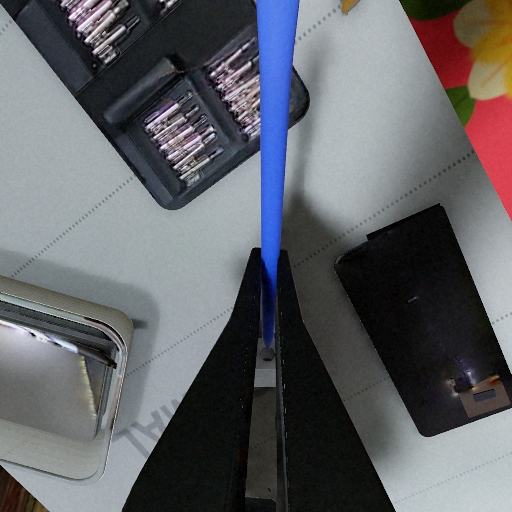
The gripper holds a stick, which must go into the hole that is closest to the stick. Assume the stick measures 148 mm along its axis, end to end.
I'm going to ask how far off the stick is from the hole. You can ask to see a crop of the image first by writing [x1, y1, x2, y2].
[240, 310, 340, 410]
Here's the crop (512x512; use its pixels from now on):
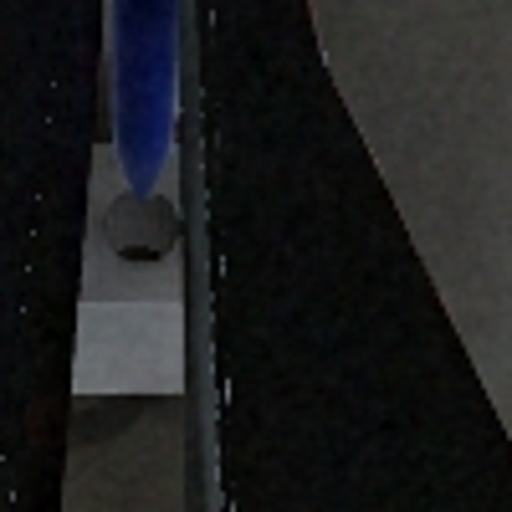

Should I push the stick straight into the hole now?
Yes. It's lined up and straight, so slide it straight in.

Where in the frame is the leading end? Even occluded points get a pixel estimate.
[141, 192]

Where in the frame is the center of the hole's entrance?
[141, 225]

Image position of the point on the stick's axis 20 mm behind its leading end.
[144, 105]

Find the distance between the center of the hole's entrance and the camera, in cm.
16.9 cm

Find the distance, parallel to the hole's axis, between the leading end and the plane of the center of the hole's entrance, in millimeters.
7.8 mm

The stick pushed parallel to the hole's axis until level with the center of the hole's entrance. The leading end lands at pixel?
[140, 223]
